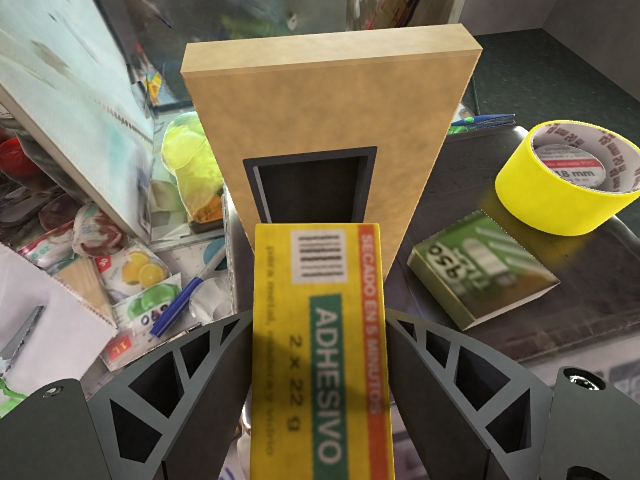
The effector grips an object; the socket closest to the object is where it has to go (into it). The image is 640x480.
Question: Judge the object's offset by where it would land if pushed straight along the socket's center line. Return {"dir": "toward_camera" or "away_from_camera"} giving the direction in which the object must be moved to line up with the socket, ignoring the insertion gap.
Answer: {"dir": "toward_camera"}
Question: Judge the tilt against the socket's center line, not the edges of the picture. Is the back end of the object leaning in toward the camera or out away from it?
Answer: away
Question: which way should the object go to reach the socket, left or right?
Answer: right
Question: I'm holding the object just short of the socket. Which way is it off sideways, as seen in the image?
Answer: Left.
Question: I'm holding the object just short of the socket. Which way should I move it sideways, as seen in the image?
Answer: Right.
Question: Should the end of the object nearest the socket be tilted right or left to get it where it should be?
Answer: left
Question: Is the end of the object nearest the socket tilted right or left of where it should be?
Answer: right
